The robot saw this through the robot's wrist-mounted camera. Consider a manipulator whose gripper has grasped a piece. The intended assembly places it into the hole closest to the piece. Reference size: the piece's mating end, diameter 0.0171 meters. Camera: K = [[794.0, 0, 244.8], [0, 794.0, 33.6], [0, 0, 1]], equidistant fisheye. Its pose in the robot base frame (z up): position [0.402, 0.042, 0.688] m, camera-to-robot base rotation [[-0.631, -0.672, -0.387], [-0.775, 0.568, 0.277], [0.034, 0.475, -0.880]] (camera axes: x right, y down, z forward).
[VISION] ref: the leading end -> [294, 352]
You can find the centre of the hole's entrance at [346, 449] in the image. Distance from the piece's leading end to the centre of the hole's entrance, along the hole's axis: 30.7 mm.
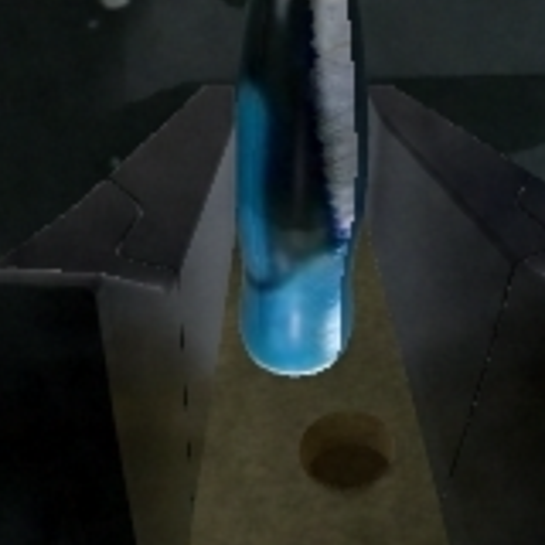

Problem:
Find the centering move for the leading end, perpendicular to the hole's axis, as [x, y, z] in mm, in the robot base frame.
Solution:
[-3.6, -5.9, 0.5]

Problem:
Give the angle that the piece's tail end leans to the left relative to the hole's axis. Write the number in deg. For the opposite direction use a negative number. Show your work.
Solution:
Leading end at [294, 352]
50 mm back along its center line: [304, 45]
If it were straight, that would be at [255, 85]
The difference has a component of 53.2 px to the right
At about 8.12 px/mm, that's 53.2 / 8.12 = 6.6 mm
Its tail end leans asin(6.6 / 50) = 8° that way, so its leading end points to the left
=> -8

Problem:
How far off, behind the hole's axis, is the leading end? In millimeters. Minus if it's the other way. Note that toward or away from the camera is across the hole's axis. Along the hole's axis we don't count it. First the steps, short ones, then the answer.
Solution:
Leading end at [294, 352], hole at [346, 449]
Gap along the axis ≈ 30.7 mm
Pushed straight in, it lands at [308, 451]
Its miss has a component of 2.0 px away from the viewer
Scale that way ≈ 4.48 px/mm
Offset = 2.0 / 4.48 = 0.4 mm
=> +0.4

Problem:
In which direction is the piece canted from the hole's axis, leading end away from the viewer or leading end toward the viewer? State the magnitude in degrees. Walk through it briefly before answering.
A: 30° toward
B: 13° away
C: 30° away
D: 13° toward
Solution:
If it were straight, the piece would be seen about 38° from end-on
It's seen about 51° from end-on
Its tail end leans 51 - 38 = 13° away from the viewer, so its leading end points toward the viewer
=> D

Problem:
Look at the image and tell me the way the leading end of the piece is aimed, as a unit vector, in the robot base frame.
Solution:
[-0.75, 0.62, 0.21]

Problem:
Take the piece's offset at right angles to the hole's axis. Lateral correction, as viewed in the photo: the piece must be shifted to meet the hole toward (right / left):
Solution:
Right

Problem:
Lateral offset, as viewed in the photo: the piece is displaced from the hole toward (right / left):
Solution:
Left

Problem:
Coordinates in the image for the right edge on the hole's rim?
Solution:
[395, 442]

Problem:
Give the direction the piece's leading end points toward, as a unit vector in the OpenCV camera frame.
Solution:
[0.00, 0.96, 0.28]

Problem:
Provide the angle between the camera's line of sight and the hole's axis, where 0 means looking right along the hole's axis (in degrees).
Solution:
31°

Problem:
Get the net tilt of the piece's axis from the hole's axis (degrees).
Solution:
14°
